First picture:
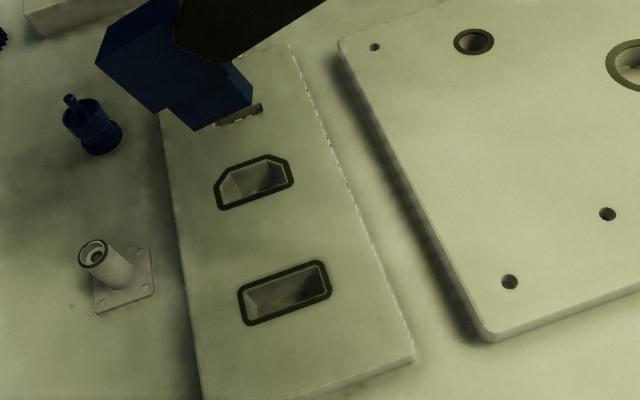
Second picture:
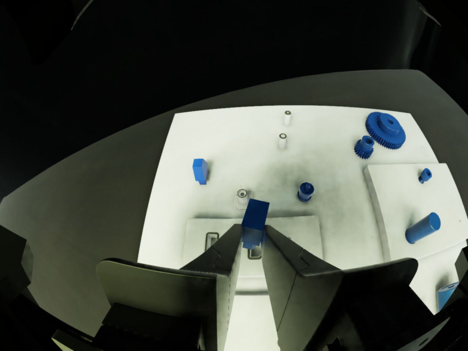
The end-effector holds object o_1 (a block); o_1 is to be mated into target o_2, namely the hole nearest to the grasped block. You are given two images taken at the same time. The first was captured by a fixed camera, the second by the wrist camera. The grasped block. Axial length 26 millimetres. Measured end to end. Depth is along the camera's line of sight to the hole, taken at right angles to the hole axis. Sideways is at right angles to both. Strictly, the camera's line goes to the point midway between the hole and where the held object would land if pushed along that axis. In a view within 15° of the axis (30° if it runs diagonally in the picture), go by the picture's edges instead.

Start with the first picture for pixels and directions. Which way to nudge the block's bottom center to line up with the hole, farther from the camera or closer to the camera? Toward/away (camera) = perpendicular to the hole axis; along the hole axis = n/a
farther
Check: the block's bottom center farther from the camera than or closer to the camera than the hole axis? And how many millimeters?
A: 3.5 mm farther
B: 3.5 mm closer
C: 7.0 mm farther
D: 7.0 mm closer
B
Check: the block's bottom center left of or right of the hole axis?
right
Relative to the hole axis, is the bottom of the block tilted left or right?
right
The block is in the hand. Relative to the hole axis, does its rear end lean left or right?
left
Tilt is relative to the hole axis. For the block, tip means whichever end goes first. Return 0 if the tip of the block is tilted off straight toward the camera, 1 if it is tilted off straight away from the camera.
0
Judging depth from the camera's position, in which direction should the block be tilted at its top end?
Toward the camera's position
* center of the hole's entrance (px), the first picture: [251, 179]
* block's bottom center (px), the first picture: [223, 106]
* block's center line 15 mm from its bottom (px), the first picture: [178, 61]
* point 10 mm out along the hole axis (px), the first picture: [241, 158]
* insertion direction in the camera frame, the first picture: [0.17, 0.53, 0.83]
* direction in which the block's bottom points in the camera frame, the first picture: [0.49, 0.50, 0.71]
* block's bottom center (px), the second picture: [251, 238]
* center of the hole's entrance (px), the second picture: [256, 245]
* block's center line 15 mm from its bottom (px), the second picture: [254, 225]
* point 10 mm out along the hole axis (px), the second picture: [256, 242]
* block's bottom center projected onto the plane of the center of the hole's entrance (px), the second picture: [252, 248]
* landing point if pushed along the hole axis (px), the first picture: [261, 185]
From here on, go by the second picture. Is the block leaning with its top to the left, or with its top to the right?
Top to the right
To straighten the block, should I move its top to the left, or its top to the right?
Top to the left
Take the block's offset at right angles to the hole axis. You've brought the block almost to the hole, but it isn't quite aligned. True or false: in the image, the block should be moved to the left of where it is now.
False
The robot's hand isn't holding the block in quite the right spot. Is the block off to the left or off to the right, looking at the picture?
It's off to the left.
